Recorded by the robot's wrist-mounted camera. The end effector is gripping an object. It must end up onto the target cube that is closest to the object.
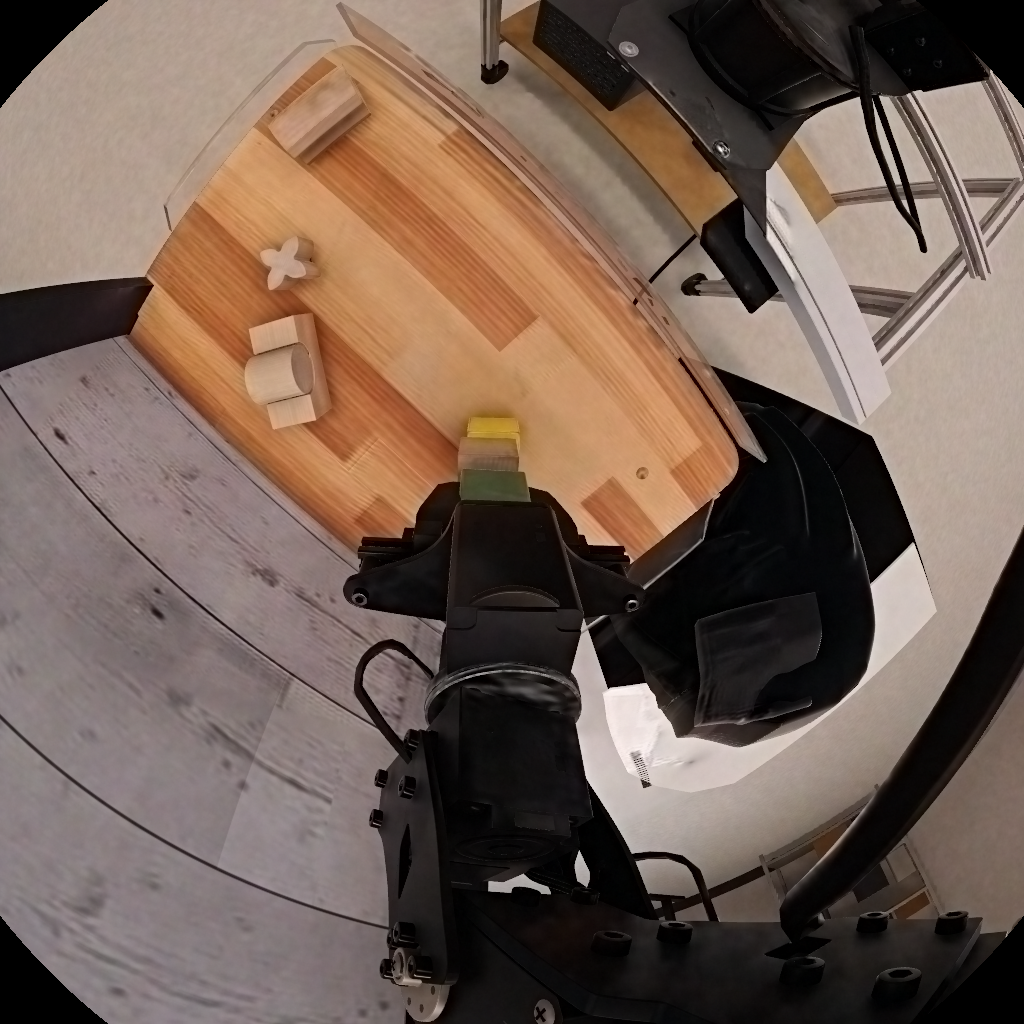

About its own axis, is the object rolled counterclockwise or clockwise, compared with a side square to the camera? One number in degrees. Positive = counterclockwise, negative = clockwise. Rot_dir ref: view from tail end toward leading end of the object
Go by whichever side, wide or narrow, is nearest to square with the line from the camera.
-6

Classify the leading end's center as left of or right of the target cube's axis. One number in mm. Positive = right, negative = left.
1.9

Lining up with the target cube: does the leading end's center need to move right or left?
left

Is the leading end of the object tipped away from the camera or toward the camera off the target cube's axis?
toward

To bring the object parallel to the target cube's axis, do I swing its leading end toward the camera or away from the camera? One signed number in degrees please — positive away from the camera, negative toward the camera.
5

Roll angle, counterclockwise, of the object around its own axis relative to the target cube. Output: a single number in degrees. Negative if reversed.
-1

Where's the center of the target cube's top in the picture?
[487, 483]

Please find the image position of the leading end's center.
[491, 497]

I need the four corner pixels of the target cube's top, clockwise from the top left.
[457, 454], [519, 457], [515, 510], [456, 508]

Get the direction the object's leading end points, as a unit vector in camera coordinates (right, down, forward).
[-0.06, -0.53, 0.85]

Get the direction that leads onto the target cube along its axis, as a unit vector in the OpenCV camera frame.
[-0.05, -0.45, 0.89]

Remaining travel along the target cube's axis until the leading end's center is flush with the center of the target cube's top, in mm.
16.4 mm

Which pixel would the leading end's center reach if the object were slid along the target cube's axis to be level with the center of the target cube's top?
[491, 483]
